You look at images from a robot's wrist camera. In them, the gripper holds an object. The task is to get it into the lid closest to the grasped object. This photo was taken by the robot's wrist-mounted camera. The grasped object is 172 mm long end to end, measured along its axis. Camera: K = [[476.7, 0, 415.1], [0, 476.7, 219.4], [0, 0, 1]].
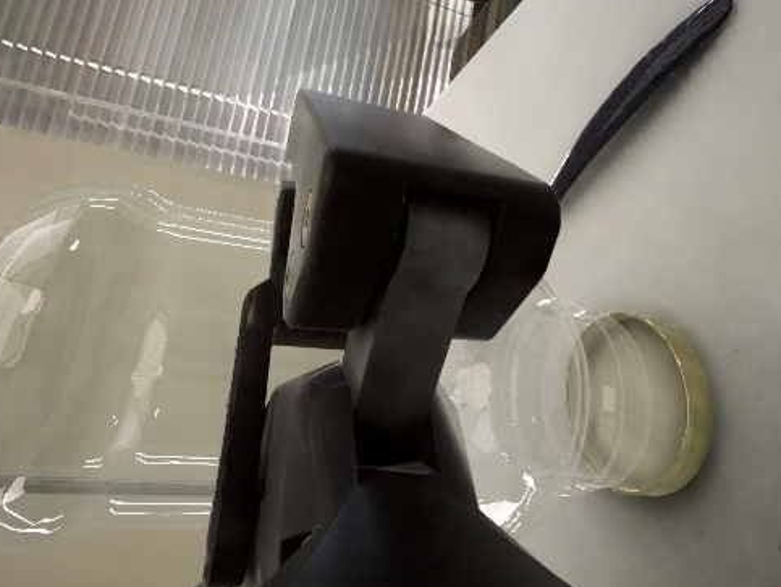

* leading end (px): (589, 393)
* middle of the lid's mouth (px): (616, 396)
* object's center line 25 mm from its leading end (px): (528, 388)
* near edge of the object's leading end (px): (653, 401)
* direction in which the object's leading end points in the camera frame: [0.94, 0.19, 0.29]
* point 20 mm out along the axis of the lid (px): (572, 392)
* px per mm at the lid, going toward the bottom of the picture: 2.7
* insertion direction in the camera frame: [0.94, 0.20, 0.29]
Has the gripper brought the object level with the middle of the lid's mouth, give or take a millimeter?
no
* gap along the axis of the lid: 19.9 mm
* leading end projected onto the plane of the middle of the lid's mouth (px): (634, 398)
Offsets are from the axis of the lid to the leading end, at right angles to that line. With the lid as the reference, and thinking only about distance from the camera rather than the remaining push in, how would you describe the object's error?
Closer to the camera than the target
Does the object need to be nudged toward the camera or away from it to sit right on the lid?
Away from it
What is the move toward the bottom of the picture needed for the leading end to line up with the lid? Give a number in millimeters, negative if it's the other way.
0.0
